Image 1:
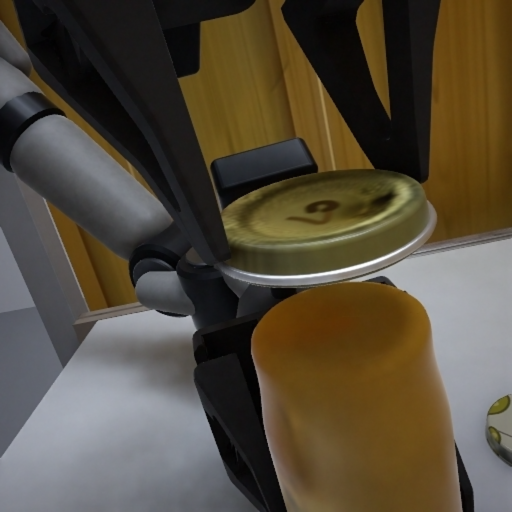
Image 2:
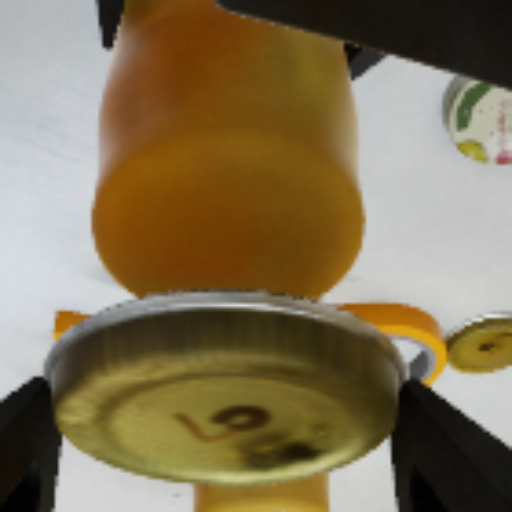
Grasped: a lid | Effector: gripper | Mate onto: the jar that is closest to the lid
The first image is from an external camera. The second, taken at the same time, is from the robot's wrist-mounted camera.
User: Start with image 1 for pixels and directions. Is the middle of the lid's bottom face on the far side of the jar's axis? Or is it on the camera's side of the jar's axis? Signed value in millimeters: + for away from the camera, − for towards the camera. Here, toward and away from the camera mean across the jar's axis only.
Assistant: -2
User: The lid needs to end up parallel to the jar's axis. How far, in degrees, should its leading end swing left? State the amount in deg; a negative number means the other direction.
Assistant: -1
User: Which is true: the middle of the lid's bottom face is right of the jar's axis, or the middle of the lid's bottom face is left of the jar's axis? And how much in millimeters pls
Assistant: 1 mm right
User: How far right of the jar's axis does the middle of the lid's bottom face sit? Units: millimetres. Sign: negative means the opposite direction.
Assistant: +1
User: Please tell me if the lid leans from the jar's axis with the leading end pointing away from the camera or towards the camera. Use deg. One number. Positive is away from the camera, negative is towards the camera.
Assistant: +4
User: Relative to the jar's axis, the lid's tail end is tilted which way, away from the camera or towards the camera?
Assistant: Towards
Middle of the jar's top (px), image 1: [334, 316]
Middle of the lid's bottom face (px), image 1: [320, 234]
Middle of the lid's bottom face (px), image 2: [225, 383]
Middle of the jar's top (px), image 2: [228, 253]
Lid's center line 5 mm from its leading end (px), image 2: [225, 411]
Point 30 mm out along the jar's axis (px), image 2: [228, 396]
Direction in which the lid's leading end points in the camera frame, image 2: [0.00, -0.76, 0.65]
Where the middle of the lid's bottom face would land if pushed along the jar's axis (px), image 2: [225, 260]
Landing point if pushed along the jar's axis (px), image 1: [337, 319]
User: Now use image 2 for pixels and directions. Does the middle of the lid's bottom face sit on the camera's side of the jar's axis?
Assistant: No
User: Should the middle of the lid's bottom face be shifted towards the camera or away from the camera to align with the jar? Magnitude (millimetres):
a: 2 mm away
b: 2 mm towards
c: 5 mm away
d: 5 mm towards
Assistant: b
